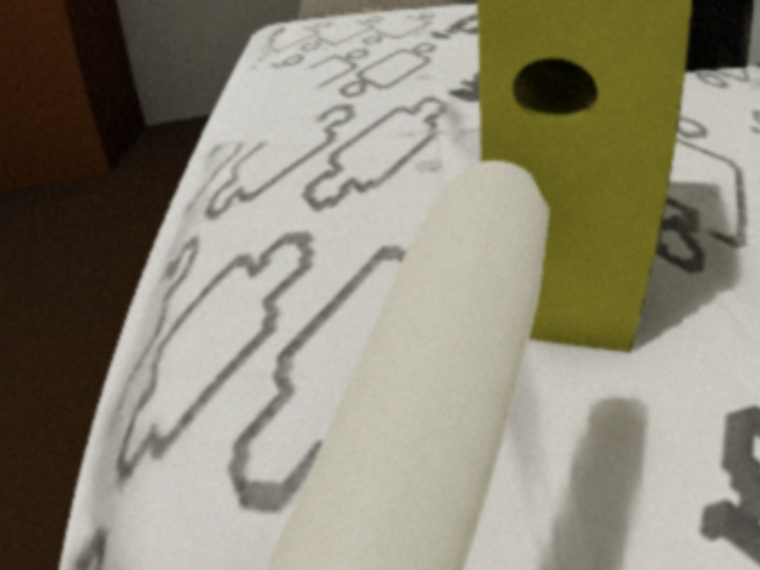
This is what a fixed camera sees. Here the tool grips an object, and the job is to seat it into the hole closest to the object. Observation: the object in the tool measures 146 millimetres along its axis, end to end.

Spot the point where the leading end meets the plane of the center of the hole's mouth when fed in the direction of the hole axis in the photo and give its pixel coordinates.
(542, 80)
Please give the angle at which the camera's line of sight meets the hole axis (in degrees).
20 degrees
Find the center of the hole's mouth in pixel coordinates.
(554, 91)
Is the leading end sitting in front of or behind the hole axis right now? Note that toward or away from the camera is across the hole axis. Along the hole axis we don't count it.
In front
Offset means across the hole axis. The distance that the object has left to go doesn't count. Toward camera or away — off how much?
1.1 mm toward the camera.
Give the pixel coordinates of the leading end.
(500, 179)
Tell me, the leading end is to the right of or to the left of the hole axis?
Left
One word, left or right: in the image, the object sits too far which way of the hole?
left
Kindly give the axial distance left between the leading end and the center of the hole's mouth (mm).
32.6 mm
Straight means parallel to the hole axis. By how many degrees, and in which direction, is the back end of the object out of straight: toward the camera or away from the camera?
13°, away from the camera
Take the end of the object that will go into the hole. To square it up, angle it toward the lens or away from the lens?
Away from the lens
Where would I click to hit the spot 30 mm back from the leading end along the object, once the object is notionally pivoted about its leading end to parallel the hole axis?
(393, 417)
